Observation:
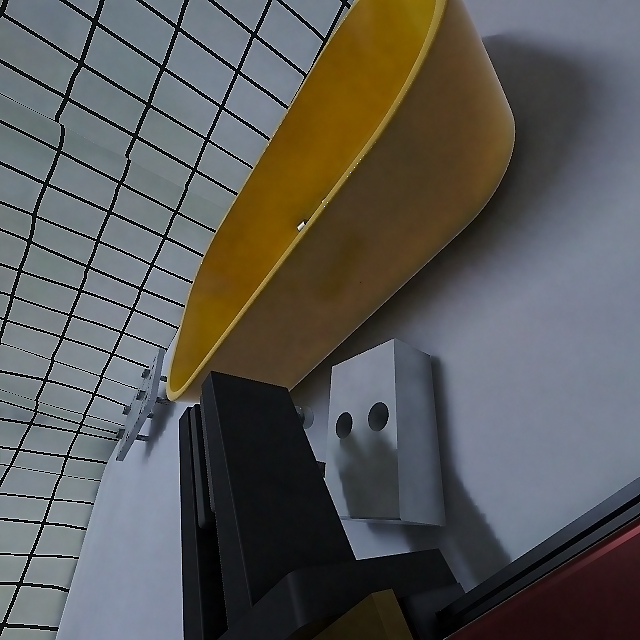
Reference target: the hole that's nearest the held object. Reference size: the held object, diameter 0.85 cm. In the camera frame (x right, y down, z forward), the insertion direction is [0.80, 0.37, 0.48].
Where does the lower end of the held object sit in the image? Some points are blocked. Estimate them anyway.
(306, 417)
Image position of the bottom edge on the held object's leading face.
(304, 428)
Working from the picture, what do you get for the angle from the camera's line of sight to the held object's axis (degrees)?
44
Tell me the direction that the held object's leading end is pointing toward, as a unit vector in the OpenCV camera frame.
[0.67, 0.17, 0.72]
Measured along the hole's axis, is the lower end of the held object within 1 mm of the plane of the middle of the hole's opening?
no
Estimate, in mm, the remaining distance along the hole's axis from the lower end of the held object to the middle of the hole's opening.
15 mm
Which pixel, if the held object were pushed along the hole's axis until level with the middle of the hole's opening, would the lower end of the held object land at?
(337, 426)
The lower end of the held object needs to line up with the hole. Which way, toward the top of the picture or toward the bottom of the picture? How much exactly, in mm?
1 mm up
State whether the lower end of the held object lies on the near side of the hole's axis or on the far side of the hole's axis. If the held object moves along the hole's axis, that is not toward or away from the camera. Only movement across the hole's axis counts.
far side
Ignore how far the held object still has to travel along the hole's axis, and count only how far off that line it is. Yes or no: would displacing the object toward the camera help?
Yes
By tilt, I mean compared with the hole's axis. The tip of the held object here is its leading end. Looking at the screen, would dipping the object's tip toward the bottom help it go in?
Yes
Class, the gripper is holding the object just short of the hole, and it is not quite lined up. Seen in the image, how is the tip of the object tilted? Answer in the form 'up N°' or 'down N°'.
up 12°
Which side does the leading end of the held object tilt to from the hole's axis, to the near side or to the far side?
far side
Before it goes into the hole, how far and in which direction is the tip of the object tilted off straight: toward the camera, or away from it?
15° away from the camera
